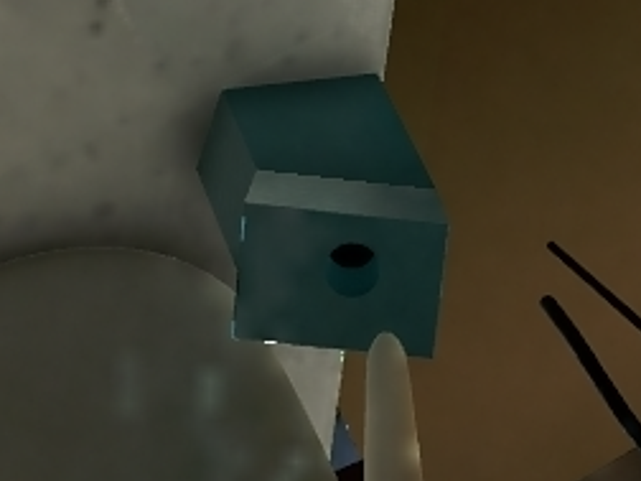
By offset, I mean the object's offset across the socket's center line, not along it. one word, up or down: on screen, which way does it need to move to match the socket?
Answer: up
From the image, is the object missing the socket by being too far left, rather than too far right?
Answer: No
